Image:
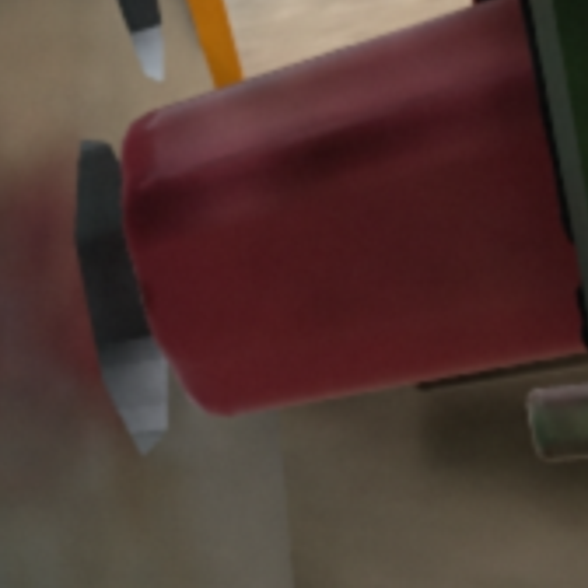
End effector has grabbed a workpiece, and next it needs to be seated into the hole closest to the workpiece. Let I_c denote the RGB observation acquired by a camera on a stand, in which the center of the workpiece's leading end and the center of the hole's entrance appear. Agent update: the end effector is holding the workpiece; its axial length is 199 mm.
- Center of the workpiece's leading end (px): (161, 270)
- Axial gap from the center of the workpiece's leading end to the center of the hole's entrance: 3.1 mm
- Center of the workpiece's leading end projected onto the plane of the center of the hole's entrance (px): (120, 278)
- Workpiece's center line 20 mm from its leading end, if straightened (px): (459, 214)

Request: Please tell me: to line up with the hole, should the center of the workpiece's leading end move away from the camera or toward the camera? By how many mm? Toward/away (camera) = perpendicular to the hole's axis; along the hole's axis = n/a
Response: Away, 1.0 mm

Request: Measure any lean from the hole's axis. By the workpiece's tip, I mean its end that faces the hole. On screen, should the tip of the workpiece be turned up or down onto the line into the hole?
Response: up

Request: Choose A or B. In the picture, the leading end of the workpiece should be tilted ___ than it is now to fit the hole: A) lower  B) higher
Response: B
